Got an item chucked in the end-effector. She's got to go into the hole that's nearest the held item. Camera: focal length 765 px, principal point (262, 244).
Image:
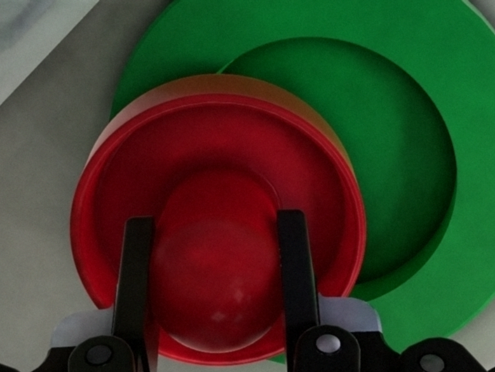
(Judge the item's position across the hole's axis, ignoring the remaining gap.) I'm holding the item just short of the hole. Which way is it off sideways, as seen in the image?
Left.
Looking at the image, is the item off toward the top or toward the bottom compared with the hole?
It's off toward the bottom of the image.
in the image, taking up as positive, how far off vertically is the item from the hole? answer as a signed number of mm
-6.8 mm
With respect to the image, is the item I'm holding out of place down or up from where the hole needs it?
down
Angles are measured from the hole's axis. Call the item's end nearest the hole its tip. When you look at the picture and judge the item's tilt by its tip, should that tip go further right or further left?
The tip should go further right.
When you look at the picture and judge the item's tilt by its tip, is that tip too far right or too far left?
The tip is too far left.
